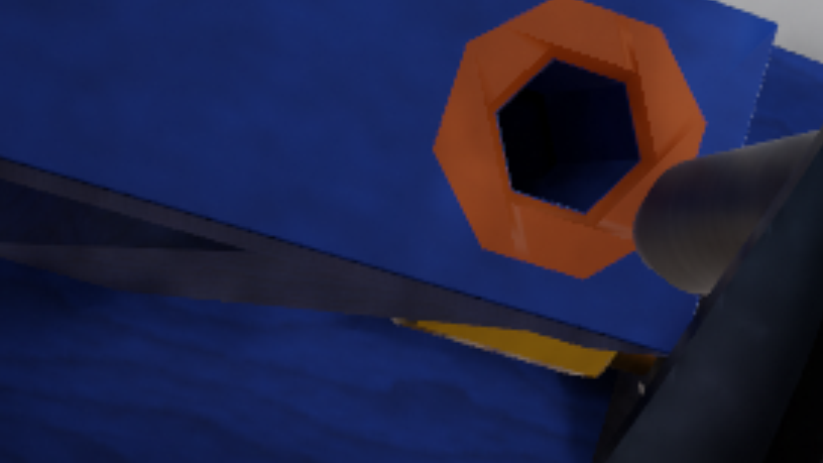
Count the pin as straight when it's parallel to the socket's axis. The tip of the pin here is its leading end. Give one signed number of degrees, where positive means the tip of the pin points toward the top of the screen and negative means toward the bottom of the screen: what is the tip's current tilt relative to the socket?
-5

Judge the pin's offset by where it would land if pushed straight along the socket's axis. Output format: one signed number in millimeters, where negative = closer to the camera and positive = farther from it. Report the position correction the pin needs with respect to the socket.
2.1

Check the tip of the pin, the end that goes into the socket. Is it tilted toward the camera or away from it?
Toward the camera

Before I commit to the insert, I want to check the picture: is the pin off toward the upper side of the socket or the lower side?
It's off toward the lower side in the picture.

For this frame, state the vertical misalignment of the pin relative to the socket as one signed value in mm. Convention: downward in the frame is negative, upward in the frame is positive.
-7.8 mm

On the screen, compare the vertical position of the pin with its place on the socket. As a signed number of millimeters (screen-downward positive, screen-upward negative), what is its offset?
+7.8 mm
